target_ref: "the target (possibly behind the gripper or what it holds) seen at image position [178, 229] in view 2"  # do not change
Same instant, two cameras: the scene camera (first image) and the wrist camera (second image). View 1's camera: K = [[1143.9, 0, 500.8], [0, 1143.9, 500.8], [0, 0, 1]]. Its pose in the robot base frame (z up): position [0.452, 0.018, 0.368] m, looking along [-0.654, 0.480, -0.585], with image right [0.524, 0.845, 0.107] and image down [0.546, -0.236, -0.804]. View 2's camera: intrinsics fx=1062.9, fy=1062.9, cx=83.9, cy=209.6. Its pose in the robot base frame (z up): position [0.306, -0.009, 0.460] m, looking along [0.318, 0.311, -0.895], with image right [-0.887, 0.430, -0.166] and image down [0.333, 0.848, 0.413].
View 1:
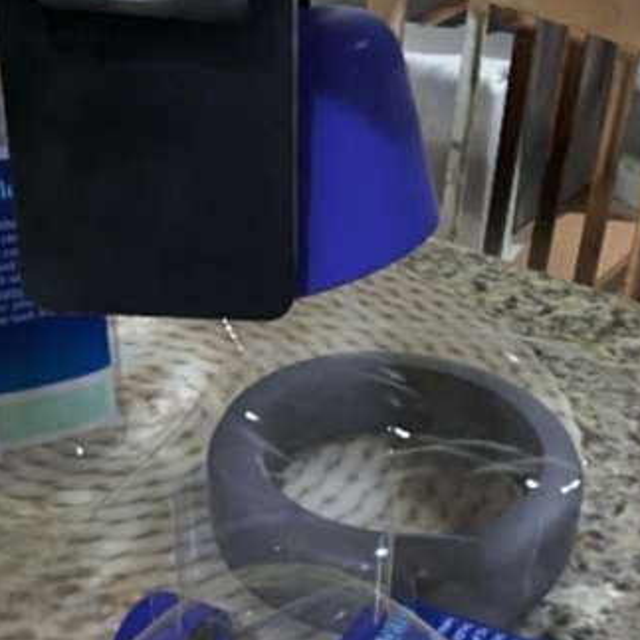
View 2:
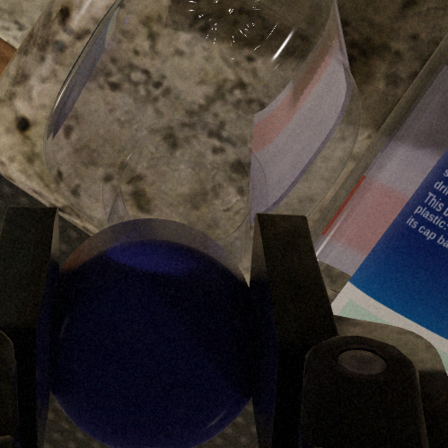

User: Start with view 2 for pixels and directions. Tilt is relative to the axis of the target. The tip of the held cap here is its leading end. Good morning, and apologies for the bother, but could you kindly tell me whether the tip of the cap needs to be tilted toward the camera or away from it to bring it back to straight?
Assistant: Toward

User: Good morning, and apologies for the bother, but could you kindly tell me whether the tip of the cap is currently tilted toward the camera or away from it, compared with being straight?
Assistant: Away

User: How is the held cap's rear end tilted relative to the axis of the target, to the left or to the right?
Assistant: Right

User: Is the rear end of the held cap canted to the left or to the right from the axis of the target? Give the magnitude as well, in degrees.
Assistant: Right, 4 degrees

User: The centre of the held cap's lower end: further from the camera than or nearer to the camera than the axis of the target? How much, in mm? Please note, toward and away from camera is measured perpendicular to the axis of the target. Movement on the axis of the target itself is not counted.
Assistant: Further, 0.4 mm
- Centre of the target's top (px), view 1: (285, 500)
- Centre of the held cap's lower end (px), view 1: (285, 250)
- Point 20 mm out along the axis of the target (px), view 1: (284, 347)
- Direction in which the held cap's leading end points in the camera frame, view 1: [0.18, 0.84, 0.51]
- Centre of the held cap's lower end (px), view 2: (150, 318)
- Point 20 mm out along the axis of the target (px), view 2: (167, 282)
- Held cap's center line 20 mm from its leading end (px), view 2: (152, 357)
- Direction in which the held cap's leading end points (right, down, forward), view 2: [0.04, -0.16, 0.99]
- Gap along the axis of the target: 31.5 mm
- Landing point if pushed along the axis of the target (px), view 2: (169, 229)
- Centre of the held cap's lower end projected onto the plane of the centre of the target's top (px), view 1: (286, 508)

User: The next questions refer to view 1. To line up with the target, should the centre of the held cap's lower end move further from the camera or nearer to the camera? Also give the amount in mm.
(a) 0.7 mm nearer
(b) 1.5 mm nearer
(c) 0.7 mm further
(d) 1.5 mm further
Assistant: d

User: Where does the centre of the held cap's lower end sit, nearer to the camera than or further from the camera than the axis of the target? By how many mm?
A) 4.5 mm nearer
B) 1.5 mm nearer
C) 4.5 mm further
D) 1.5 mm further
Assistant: B
